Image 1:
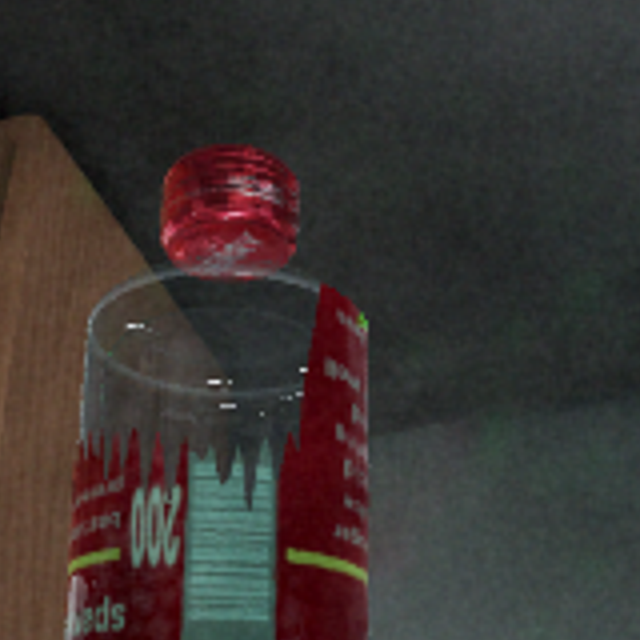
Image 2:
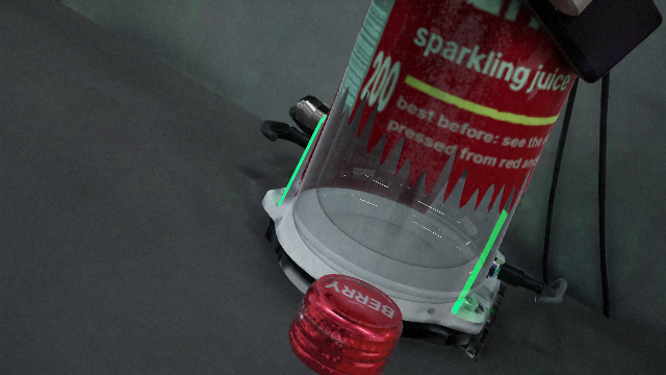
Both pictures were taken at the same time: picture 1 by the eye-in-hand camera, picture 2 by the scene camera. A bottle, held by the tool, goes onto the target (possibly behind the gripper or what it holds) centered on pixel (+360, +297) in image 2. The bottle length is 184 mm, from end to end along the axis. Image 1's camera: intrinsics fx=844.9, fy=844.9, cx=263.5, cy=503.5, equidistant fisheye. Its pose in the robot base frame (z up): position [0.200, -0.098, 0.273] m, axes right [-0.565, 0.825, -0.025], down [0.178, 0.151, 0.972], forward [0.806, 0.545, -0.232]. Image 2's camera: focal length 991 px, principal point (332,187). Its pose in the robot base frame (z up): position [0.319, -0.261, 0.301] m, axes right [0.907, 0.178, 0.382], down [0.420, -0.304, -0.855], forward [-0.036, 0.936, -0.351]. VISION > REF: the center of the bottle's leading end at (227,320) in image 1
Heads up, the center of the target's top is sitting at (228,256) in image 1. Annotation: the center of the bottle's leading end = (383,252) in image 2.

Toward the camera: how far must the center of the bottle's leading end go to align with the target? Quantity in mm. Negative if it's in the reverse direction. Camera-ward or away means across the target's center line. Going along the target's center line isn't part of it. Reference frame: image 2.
0.8

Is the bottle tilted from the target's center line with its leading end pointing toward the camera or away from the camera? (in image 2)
Away

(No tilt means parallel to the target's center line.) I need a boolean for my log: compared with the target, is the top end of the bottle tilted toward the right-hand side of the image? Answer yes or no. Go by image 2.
no

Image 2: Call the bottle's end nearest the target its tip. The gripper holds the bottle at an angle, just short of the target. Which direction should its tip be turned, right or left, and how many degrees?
Left, 3 degrees
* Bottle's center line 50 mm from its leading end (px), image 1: (217,573)
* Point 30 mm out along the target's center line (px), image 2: (406,202)
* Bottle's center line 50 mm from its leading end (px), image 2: (455,79)
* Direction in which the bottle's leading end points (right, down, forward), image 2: [-0.33, 0.87, 0.38]
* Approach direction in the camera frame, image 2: [-0.38, 0.86, 0.35]
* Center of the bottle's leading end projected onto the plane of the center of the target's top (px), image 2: (362,297)
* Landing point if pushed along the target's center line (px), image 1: (230,258)

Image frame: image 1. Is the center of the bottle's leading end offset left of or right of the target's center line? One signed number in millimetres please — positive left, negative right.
-0.5
